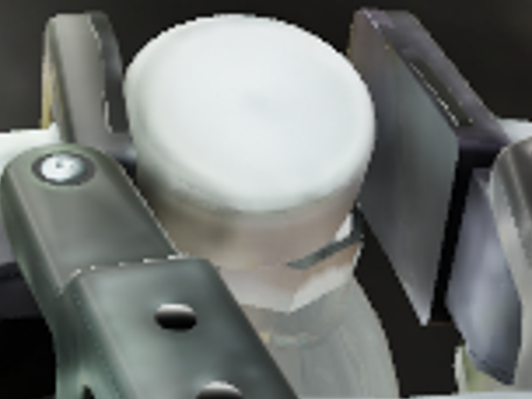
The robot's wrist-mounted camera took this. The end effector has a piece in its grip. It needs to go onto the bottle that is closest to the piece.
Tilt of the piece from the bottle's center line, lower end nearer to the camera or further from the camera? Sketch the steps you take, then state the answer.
If it were straight, the piece would be seen about 46° from end-on
It's seen about 37° from end-on
Its rear end leans 46 - 37 = 9° nearer to the camera, so its lower end points further from the camera
Answer: further
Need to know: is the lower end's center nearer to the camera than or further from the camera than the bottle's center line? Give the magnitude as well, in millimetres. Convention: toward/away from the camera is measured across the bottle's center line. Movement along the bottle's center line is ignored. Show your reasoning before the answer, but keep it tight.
Lower end at [234, 166], bottle at [271, 192]
Gap along the axis ≈ 4.6 mm
Pushed straight on, it lands at [226, 192]
Its miss has a component of 11.9 px nearer to the camera
Scale that way ≈ 5.74 px/mm
Offset = 11.9 / 5.74 = 2.1 mm
Answer: 2.1 mm nearer
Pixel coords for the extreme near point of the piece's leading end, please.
[204, 264]
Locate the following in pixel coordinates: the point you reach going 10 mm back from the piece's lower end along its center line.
[245, 114]
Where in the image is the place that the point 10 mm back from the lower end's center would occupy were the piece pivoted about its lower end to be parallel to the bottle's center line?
[250, 106]
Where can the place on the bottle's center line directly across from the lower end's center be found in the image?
[279, 167]
